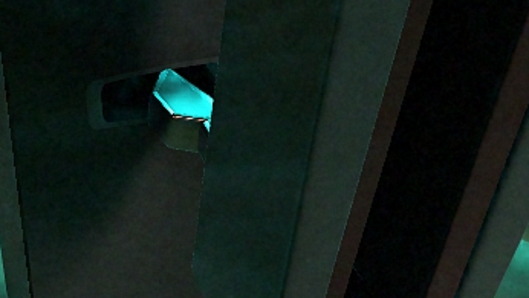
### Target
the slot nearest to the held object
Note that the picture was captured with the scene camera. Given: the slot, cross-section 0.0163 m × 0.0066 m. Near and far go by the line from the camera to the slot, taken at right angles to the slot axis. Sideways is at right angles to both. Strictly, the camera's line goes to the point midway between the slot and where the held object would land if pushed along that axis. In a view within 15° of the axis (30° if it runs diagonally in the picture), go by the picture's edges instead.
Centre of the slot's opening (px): (163, 92)
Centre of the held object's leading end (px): (194, 81)
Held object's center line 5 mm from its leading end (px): (206, 101)
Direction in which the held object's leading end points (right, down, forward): [-0.26, -0.56, 0.78]
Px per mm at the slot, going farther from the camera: 6.4
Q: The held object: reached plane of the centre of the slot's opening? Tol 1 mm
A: Yes
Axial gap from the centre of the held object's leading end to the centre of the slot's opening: 1 mm
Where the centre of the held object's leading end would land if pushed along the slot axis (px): (192, 79)
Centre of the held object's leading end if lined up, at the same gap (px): (164, 95)
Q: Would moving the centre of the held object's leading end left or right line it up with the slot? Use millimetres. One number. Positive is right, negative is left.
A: -4
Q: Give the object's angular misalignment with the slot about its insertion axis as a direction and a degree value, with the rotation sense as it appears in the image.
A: clockwise 7 deg
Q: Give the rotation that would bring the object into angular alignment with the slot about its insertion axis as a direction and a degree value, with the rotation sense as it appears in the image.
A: anticlockwise 7 deg
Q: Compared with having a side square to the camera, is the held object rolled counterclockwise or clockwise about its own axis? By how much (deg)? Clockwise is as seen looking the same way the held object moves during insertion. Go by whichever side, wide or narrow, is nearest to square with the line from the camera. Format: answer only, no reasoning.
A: Clockwise, 34°
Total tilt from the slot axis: 1°
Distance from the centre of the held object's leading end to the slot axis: 4 mm
